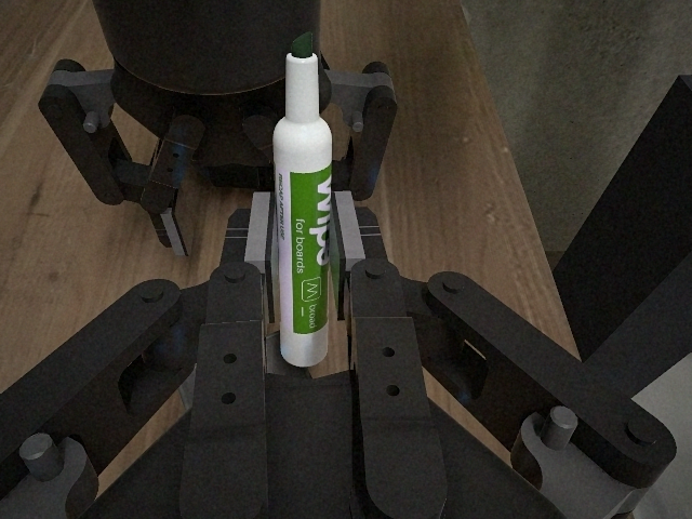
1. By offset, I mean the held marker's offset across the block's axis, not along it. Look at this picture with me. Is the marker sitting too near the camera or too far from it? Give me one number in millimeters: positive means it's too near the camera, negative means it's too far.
-5 mm
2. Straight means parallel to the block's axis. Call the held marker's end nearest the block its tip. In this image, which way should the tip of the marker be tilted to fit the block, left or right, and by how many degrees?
Right, 2 degrees
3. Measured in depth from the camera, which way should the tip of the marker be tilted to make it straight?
Away from the camera
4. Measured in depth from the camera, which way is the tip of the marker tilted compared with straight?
Toward the camera
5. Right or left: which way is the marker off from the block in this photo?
It's off to the right.
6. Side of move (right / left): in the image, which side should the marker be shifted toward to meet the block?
Left
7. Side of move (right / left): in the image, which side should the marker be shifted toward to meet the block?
Left
